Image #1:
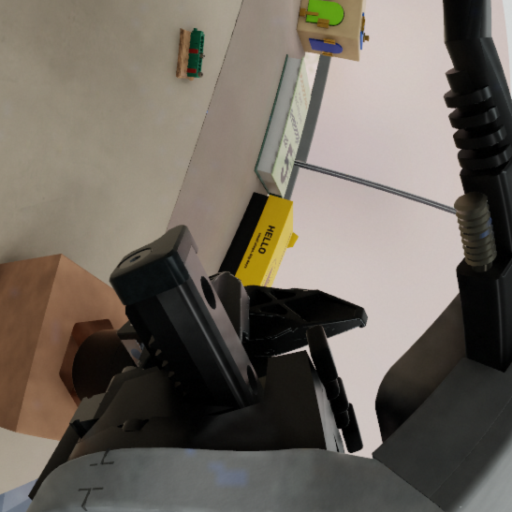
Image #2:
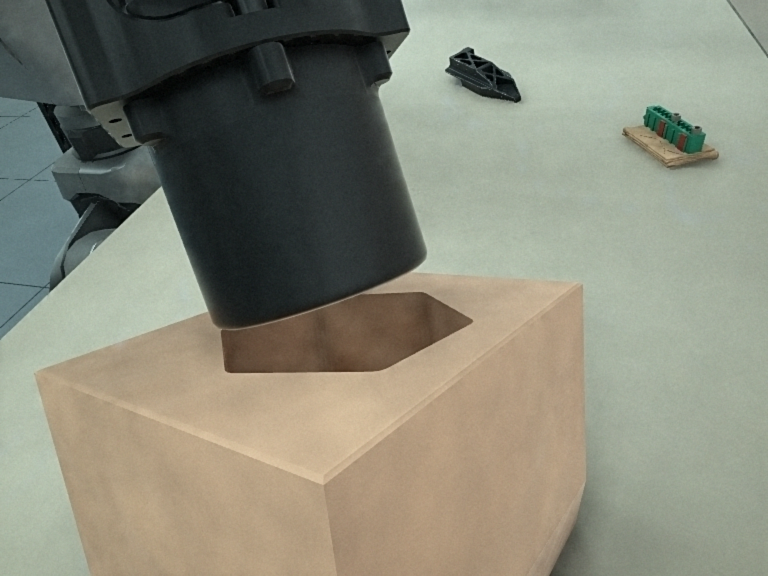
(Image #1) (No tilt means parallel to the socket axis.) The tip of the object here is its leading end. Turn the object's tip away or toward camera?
toward
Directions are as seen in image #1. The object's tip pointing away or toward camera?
away
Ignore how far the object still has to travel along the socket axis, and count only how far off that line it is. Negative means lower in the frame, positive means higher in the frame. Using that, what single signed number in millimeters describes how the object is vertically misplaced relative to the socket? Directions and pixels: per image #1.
-3 mm
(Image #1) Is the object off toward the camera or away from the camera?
toward the camera
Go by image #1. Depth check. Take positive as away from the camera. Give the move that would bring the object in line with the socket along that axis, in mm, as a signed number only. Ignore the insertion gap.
+1
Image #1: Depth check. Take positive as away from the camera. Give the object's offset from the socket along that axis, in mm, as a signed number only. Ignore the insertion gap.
-1
